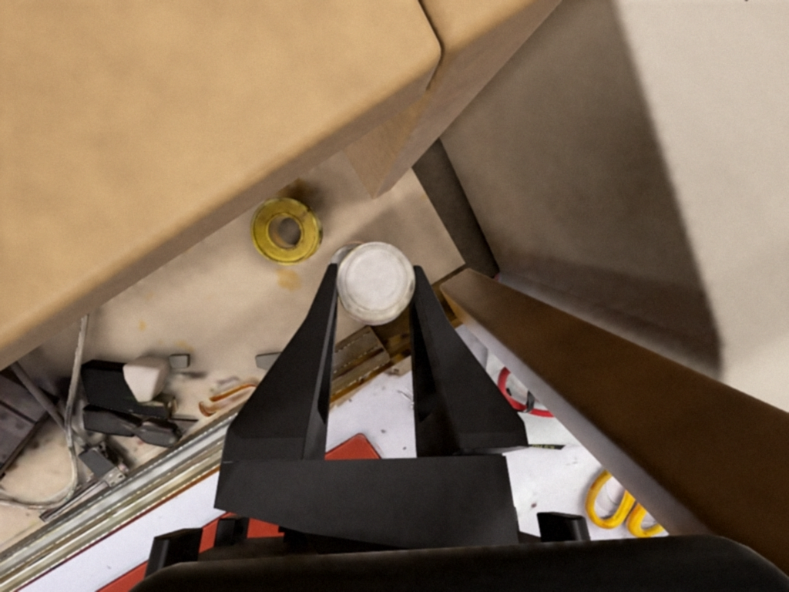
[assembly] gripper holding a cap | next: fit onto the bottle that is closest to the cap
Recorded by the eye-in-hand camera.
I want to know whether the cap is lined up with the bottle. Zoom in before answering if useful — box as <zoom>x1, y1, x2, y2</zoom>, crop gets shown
<zoom>300, 200, 450, 350</zoom>
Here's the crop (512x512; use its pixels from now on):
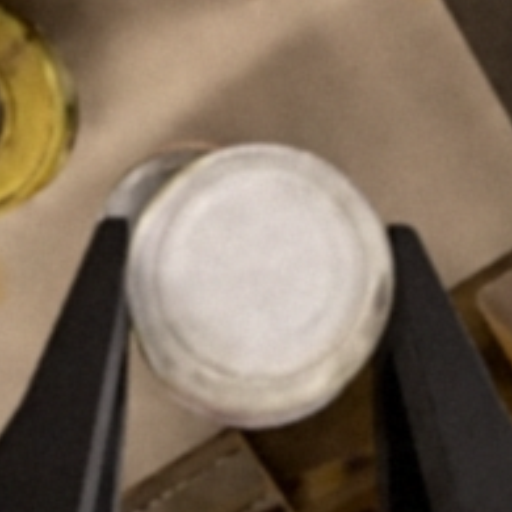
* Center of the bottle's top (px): (190, 260)
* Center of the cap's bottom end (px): (255, 298)
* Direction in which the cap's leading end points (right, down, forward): [-0.11, 0.18, 0.98]
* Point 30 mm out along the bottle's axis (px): (185, 304)
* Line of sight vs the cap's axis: 12°
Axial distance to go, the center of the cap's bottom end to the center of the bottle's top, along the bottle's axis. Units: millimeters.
Unclear from nearly end-on: about 6 to 23 mm. A side view would settle it.
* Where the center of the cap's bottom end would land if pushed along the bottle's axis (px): (253, 287)
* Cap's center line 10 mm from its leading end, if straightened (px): (258, 314)
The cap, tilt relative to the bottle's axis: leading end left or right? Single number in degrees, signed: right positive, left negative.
-1
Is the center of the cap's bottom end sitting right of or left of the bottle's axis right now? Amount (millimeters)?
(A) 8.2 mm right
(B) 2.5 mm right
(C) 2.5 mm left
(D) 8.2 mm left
A
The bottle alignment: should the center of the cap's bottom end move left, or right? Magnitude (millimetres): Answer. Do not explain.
Left, 8.2 mm
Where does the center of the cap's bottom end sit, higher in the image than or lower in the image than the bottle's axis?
Lower
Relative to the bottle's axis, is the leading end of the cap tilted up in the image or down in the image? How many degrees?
Down, 23°
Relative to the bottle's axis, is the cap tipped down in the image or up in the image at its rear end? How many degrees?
Up, 23°
